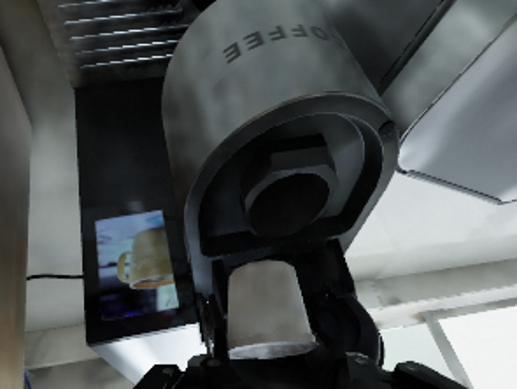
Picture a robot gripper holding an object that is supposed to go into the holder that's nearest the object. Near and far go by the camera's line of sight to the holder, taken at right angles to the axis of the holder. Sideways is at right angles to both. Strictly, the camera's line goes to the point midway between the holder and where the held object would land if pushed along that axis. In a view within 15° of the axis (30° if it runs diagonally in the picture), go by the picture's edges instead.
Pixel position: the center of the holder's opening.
[287, 207]
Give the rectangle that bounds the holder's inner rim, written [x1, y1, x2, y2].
[248, 172, 328, 234]
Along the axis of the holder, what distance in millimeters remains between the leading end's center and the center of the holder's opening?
32.4 mm
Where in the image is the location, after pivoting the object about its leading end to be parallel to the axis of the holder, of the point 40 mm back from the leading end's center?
[282, 339]
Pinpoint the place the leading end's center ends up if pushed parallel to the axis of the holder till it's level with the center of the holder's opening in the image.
[247, 229]
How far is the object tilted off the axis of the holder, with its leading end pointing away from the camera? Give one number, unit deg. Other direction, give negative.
-5
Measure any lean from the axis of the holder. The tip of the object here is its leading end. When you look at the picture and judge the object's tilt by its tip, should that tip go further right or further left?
The tip should go further left.
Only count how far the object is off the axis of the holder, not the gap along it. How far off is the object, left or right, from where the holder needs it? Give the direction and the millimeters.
25.7 mm left
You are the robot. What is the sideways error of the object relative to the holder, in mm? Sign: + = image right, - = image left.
-25.7 mm
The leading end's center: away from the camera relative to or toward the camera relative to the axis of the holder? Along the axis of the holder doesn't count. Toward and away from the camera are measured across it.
away
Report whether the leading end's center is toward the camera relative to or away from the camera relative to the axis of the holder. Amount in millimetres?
away, 3.9 mm
